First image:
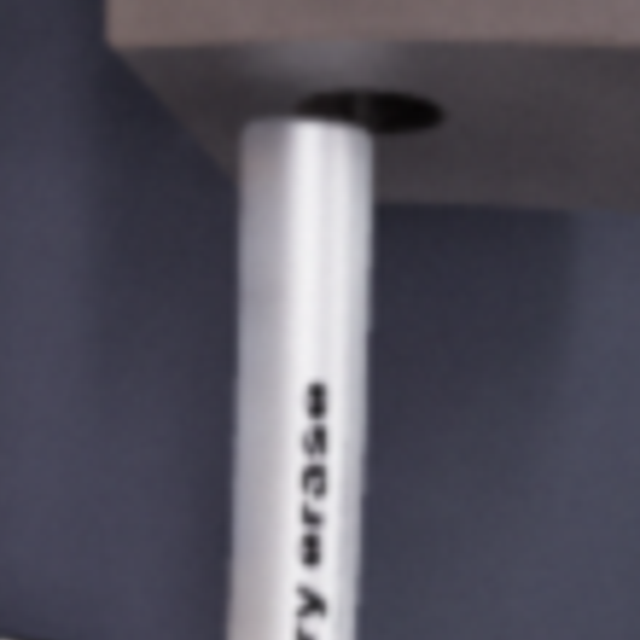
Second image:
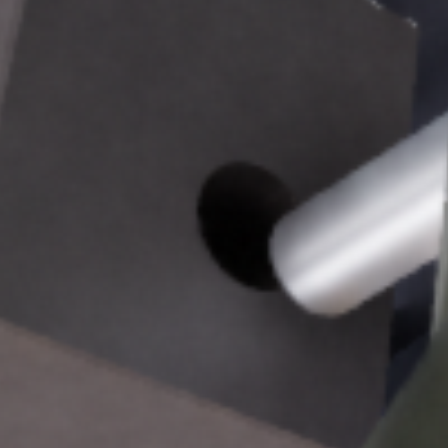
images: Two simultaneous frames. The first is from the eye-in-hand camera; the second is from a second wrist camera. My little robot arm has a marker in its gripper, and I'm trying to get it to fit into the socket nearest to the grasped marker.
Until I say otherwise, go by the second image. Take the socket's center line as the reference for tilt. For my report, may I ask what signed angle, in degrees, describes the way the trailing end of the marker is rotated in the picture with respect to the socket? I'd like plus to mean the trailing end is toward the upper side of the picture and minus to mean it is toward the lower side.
+3.2°
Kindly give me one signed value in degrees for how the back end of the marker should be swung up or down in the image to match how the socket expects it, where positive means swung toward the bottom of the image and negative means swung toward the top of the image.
+3.2°
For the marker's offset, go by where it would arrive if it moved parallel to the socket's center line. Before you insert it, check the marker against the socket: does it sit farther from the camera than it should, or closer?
Farther
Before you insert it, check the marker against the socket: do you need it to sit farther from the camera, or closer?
Closer
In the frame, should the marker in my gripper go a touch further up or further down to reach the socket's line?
up
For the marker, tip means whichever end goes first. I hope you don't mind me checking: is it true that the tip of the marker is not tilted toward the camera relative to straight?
No
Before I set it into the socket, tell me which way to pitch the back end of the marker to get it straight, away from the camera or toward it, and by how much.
Toward the camera by 5.8°
